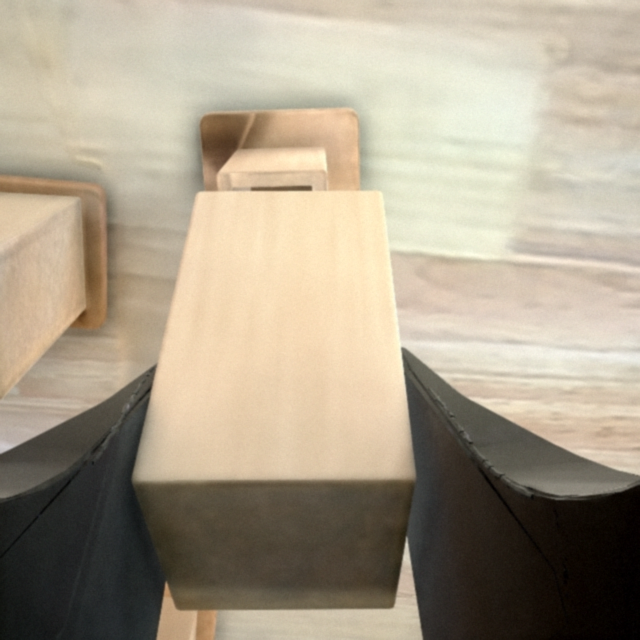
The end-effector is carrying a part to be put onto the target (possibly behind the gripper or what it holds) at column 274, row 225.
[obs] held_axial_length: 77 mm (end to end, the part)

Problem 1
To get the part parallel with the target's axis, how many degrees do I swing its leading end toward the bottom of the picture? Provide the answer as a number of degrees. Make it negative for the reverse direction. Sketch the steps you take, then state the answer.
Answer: Leading end at (293, 264)
50 mm back along its center line: (285, 425)
If it were straight, that would be at (284, 343)
The difference has a component of 91.2 px toward the bottom of the picture
At about 4.78 px/mm, that's 91.2 / 4.78 = 19.1 mm
Its back end leans asin(19.1 / 50) = 22° that way, so its leading end points toward the top of the picture
Answer: +22

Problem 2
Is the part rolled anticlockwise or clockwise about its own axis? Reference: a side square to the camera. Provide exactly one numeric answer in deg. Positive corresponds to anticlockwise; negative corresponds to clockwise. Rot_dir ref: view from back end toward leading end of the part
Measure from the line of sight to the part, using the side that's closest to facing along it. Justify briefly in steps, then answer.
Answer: Across its leading end, its midline runs from (207, 265) to (378, 263)
Square to the camera, that would run from (207, 260) to (378, 268)
So it's rolled about 4° anticlockwise
Answer: +4

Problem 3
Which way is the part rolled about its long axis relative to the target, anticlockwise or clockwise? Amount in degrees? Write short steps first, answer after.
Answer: Across its leading end, its midline runs from (207, 265) to (378, 263)
Matched to the target, that would run from (207, 266) to (378, 263)
So it's rolled about 1° clockwise
Answer: clockwise, 1°

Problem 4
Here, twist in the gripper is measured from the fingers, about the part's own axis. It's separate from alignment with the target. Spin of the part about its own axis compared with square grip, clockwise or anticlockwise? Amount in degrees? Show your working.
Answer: Across its leading end, its midline runs from (207, 265) to (378, 263)
Square in the fingers, that would run from (207, 264) to (378, 265)
So it's rolled about 1° anticlockwise
Answer: anticlockwise, 1°

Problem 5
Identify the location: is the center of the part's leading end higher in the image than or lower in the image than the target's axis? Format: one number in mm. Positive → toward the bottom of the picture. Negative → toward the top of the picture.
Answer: +2.7
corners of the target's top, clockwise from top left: (214, 171), (328, 168), (330, 275), (223, 278)
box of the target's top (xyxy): [214, 168, 330, 278]
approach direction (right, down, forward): [0.00, -0.36, 0.93]
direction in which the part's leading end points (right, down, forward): [0.00, -0.69, 0.73]
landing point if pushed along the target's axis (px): (296, 234)
